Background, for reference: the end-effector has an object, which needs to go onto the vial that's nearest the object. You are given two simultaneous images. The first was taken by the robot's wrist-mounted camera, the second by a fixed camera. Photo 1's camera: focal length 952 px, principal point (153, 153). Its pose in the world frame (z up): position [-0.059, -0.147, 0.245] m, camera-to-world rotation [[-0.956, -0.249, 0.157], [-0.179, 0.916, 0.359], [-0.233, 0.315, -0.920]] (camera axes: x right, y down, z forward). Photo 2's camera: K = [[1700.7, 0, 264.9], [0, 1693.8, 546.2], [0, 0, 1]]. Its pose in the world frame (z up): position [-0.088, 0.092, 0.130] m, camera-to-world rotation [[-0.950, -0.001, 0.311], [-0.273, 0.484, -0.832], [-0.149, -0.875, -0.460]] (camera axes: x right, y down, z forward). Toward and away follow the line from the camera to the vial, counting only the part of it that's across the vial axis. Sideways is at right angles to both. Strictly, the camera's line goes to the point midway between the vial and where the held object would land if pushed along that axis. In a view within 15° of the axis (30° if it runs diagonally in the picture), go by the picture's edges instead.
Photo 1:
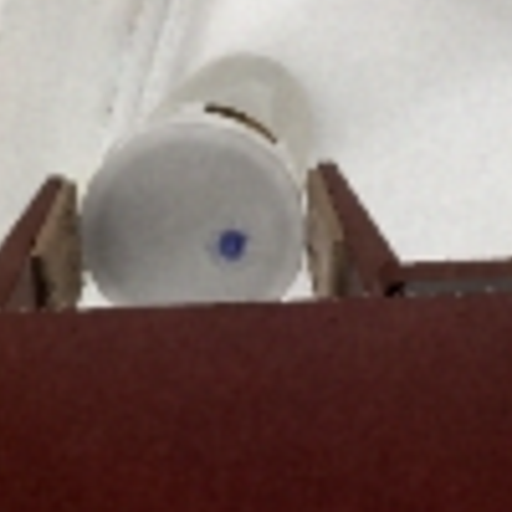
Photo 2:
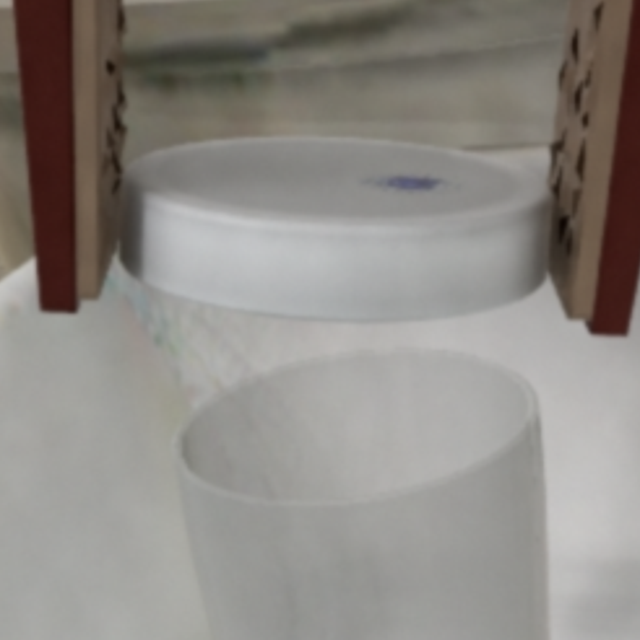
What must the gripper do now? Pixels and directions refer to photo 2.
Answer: Swing the object's tail end 11 degrees left and 4 degrees closer to the camera, pivoting on its leading end. Then guide it straight on.
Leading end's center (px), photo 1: (192, 219)
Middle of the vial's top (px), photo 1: (208, 189)
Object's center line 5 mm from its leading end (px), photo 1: (192, 227)
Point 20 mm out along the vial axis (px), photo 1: (189, 224)
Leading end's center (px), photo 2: (332, 262)
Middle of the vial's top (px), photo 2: (352, 417)
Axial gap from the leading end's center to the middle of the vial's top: 1.75 cm
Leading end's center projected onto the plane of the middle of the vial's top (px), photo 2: (353, 417)
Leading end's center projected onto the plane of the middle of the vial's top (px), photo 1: (208, 188)
